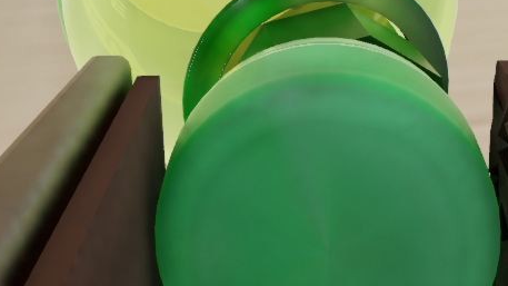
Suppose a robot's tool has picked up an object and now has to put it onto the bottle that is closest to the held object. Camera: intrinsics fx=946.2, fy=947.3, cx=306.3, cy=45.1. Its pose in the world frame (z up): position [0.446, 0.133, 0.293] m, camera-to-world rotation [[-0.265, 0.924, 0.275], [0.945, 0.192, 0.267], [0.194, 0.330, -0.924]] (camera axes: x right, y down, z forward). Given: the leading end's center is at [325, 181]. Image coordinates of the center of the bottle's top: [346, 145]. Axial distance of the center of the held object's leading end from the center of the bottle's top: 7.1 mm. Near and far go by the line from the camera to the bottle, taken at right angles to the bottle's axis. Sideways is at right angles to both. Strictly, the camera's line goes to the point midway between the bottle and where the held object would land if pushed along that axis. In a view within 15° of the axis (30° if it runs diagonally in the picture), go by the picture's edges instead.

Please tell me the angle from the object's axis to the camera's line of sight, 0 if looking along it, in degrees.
22
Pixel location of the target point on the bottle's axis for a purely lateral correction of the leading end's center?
[362, 176]
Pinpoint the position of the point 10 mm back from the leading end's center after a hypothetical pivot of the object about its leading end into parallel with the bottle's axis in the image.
[349, 233]
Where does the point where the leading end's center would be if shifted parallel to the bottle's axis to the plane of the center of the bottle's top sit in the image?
[311, 149]
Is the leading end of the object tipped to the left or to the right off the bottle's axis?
right
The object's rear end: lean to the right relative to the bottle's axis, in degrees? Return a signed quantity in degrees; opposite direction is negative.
-8
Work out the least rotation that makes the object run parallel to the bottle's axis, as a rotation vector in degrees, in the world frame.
[-13, 3, 0]
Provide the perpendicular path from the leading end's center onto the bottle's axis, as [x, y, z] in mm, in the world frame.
[-1.1, 3.6, 0.0]
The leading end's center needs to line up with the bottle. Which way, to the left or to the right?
right
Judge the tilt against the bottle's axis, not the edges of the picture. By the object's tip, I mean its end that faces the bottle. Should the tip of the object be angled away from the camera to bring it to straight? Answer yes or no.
no
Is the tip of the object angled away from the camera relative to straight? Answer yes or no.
yes
